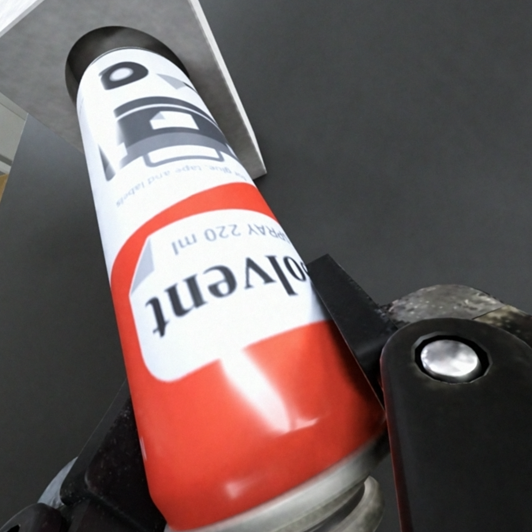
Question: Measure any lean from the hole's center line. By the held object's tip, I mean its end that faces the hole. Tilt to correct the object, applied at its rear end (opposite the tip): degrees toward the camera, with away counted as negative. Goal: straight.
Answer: -11°

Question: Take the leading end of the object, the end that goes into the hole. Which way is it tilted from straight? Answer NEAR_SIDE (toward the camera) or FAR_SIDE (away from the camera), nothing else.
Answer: FAR_SIDE

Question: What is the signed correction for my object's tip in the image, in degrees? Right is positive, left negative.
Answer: 8°

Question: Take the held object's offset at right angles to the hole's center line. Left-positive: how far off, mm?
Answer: -2.3 mm

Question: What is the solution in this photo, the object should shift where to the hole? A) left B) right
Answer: A

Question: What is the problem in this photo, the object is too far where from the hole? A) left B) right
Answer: B

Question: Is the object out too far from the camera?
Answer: Yes

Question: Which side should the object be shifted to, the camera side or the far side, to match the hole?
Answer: The camera side, 1.5 mm.

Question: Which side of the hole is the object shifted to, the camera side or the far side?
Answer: The far side, 1.5 mm.
